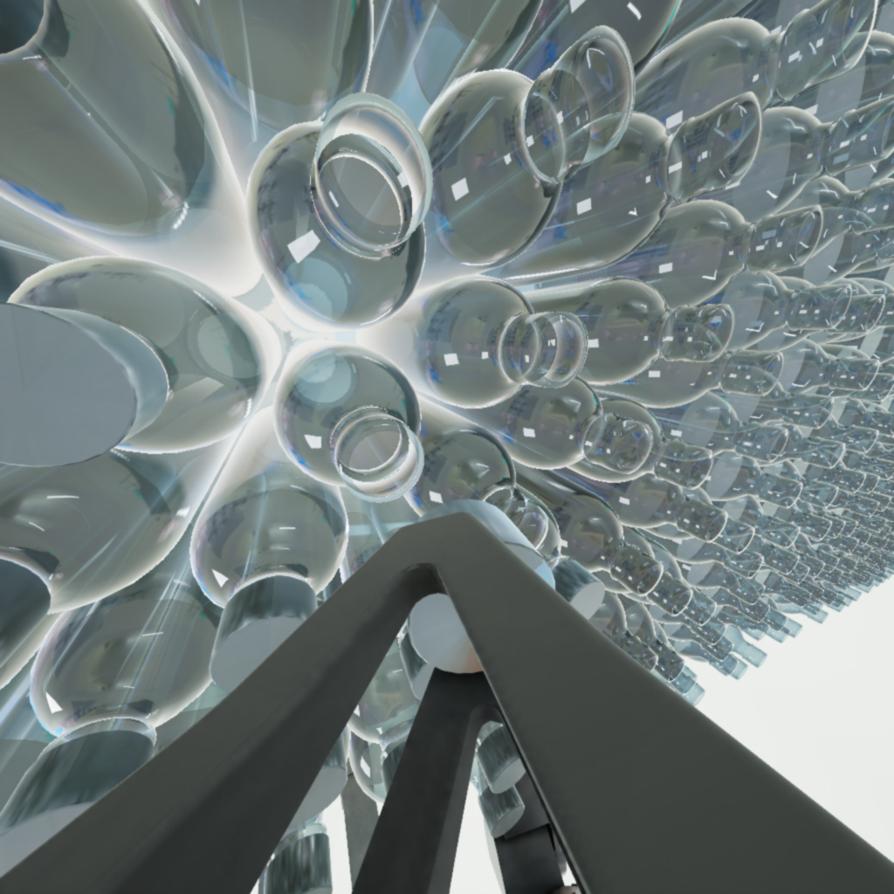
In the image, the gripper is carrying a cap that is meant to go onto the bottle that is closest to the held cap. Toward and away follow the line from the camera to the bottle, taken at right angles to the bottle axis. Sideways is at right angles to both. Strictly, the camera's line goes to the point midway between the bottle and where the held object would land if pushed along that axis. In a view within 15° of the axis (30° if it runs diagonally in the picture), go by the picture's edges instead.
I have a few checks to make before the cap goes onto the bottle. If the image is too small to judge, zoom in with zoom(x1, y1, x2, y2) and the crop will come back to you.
zoom(270, 340, 610, 680)
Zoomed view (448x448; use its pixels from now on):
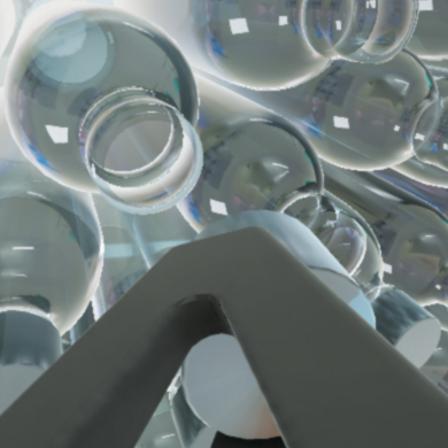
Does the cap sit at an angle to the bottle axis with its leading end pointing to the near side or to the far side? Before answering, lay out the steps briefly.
Leading end at (249, 283)
10 mm back along its center line: (268, 324)
If it were straight, that would be at (279, 324)
The difference has a component of 6.2 px to the near side
At about 4.31 px/mm, that's 6.2 / 4.31 = 1.4 mm
Its rear end leans asin(1.4 / 10) = 8° that way, so its leading end points to the far side
=> far side
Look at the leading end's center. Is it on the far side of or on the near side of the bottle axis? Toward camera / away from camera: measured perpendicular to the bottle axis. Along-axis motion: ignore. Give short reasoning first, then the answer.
Leading end at (249, 283), bottle at (151, 164)
Gap along the axis ≈ 30.3 mm
Pushed straight on, it lands at (190, 205)
Its miss has a component of 56.1 px to the far side
Scale that way ≈ 3.79 px/mm
Offset = 56.1 / 3.79 = 14.8 mm
=> far side
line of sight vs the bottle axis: 26°
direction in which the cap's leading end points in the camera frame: [-0.25, -0.28, 0.93]
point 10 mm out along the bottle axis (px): (164, 182)
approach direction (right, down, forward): [-0.43, -0.31, 0.85]
